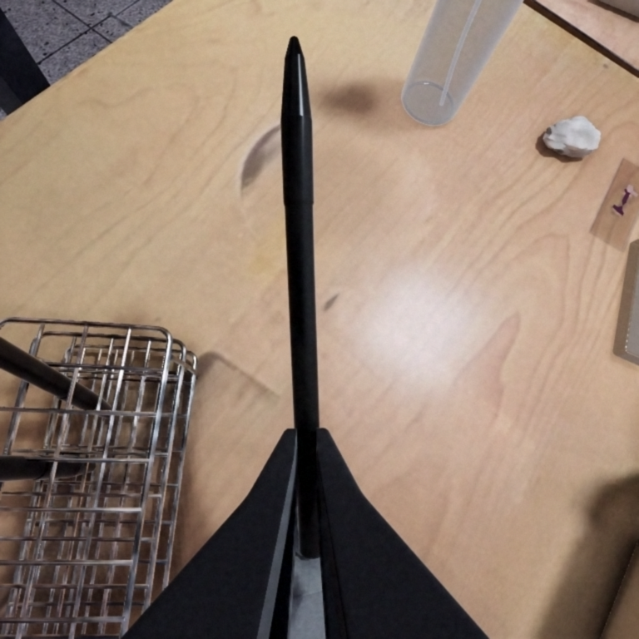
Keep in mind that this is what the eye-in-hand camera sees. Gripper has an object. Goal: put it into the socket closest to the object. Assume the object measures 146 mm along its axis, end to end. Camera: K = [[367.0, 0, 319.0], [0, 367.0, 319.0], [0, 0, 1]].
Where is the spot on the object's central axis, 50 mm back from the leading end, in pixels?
(306, 399)

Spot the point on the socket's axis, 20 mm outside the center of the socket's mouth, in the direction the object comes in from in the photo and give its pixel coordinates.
(320, 492)

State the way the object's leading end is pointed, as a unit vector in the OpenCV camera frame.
[0.02, 0.99, 0.16]

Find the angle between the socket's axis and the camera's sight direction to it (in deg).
44.9°

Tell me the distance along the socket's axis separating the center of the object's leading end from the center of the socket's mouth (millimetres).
2.0 mm

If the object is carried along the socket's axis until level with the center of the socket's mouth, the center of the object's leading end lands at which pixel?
(310, 554)

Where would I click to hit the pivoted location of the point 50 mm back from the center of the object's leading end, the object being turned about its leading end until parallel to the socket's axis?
(344, 409)

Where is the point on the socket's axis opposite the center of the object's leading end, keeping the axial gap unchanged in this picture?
(310, 537)

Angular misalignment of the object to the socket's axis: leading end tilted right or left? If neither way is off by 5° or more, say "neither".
right

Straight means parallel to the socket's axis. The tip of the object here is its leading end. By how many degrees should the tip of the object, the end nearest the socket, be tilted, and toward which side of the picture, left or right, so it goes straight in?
13.1° to the left

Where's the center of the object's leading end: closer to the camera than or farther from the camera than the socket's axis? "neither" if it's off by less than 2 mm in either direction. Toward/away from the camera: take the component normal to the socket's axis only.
closer

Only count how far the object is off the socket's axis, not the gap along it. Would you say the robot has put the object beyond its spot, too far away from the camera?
No

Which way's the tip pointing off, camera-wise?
Toward the camera.
